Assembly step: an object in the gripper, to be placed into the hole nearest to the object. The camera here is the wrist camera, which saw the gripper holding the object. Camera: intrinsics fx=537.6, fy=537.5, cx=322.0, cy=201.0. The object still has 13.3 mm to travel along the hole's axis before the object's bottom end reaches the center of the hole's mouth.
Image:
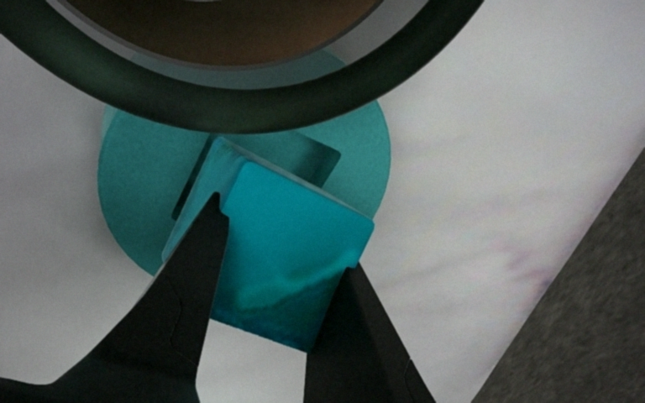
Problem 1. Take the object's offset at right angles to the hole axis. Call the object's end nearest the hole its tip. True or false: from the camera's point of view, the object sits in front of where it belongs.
False

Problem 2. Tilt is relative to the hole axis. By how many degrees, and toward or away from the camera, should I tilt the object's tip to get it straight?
18 degrees, toward the camera.

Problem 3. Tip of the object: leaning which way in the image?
Left

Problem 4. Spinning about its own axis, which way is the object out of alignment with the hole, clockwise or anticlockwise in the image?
It's out clockwise.

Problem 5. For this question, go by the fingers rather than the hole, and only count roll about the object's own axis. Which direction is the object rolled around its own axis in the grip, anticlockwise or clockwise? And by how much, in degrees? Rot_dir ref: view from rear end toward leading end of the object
Clockwise, 2°
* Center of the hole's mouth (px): [256, 184]
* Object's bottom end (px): [244, 221]
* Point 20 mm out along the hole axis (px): [269, 217]
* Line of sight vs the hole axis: 31°
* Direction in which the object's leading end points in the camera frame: [-0.37, -0.17, 0.91]
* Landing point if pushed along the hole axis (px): [237, 199]
